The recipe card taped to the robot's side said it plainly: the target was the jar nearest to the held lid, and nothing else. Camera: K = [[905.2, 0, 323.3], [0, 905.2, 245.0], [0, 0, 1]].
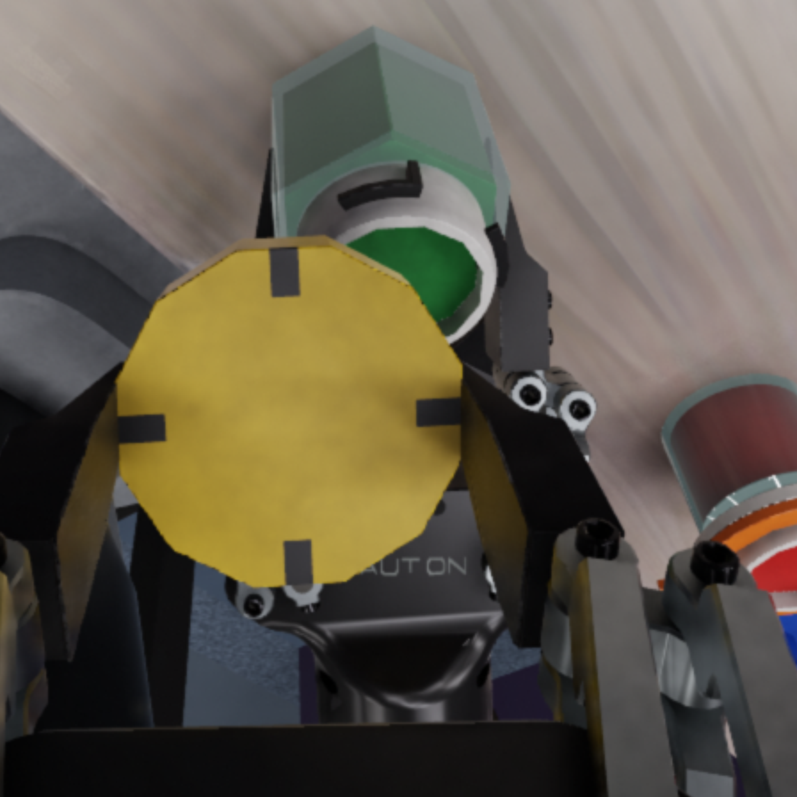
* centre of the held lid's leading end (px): [290, 392]
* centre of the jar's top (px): [398, 293]
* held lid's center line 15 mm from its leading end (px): [291, 415]
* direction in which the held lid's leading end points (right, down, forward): [-0.05, -0.11, 0.99]
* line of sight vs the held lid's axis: 16 degrees
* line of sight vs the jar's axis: 43 degrees
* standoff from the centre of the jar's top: 33 mm
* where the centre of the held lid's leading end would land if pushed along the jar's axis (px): [288, 280]
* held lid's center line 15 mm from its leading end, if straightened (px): [291, 454]
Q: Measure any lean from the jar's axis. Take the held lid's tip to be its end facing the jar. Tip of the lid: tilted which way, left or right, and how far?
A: 3° to the left
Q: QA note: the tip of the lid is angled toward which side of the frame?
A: Left
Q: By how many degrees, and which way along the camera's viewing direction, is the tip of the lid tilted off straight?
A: 33° away from the camera
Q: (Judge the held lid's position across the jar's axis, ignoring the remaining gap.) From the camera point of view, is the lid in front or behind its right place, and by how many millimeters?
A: In front, 7 mm
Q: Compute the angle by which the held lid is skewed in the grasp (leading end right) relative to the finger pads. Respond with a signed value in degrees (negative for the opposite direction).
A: 0
